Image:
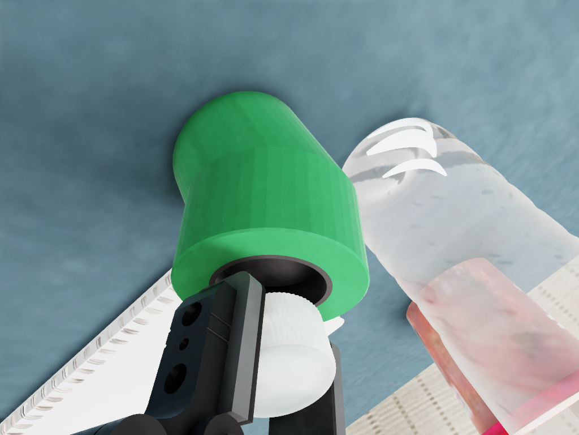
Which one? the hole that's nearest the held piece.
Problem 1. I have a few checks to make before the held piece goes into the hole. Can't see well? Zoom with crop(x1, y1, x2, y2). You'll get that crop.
crop(170, 230, 370, 430)
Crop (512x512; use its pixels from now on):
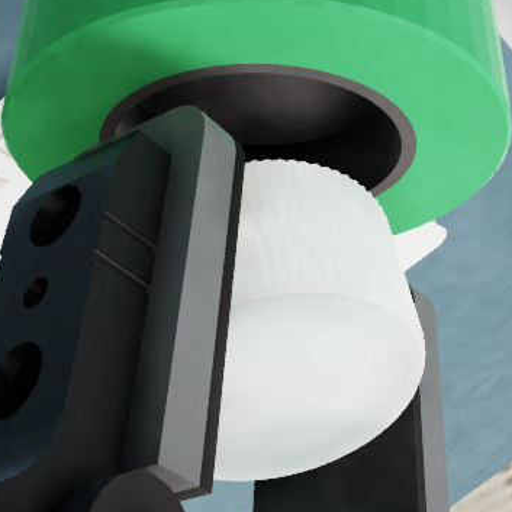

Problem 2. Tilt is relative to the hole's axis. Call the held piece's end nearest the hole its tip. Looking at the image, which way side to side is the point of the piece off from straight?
Left

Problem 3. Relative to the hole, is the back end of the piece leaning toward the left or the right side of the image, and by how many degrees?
Toward the right side, 9.6 degrees

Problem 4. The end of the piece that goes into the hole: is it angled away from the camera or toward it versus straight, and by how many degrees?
Away from the camera, 17.4°

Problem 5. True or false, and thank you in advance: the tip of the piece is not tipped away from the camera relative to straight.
False

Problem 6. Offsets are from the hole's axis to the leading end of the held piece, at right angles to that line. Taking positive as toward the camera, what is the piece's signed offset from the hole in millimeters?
-3.5 mm

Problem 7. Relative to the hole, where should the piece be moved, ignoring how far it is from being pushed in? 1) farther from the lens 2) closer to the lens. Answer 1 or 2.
2

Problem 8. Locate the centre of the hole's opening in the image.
(258, 151)

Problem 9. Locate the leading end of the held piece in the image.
(252, 261)

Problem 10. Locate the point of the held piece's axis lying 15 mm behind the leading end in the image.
(273, 372)

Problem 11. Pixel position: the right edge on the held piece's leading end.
(389, 245)

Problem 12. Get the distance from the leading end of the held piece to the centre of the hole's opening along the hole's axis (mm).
12.5 mm

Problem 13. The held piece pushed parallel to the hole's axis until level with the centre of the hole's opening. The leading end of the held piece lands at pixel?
(255, 165)

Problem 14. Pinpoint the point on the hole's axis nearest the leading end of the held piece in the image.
(256, 248)
